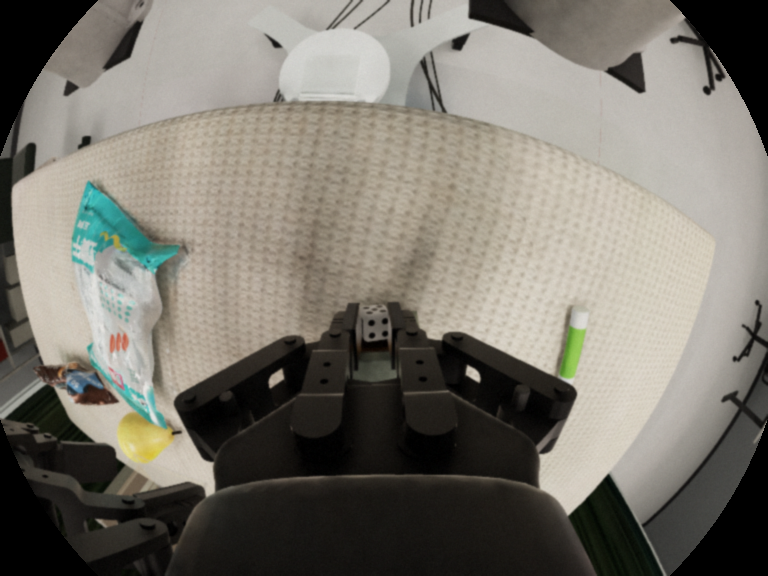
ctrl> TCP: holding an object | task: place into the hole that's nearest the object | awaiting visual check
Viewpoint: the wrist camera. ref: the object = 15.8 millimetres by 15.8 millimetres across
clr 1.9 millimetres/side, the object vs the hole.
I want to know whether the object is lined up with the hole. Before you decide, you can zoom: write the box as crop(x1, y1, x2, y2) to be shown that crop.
crop(330, 270, 430, 370)
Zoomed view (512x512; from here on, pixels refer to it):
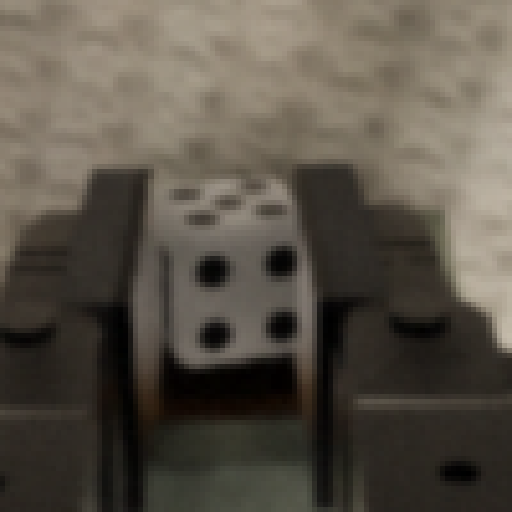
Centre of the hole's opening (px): (231, 368)
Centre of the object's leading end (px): (231, 334)
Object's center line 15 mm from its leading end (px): (228, 209)
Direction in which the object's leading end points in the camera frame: [0.01, 0.95, 0.30]
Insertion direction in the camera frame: [0.08, 0.95, 0.30]
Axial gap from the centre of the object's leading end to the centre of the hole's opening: 4 mm
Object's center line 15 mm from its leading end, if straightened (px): (218, 209)
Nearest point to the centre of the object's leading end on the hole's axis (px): (227, 336)
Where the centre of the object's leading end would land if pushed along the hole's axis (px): (235, 366)
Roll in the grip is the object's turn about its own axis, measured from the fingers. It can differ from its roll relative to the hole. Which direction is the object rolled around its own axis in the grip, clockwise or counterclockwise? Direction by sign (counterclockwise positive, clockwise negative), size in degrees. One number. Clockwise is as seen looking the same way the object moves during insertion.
14
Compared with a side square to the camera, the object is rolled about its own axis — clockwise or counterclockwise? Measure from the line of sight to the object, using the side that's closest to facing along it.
Counterclockwise
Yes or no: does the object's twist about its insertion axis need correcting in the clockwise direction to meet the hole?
Yes
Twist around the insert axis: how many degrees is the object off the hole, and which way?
18°, counterclockwise
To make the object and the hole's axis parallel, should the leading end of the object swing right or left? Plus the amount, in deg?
Right, 4°
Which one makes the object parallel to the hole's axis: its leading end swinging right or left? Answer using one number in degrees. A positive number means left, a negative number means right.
-4
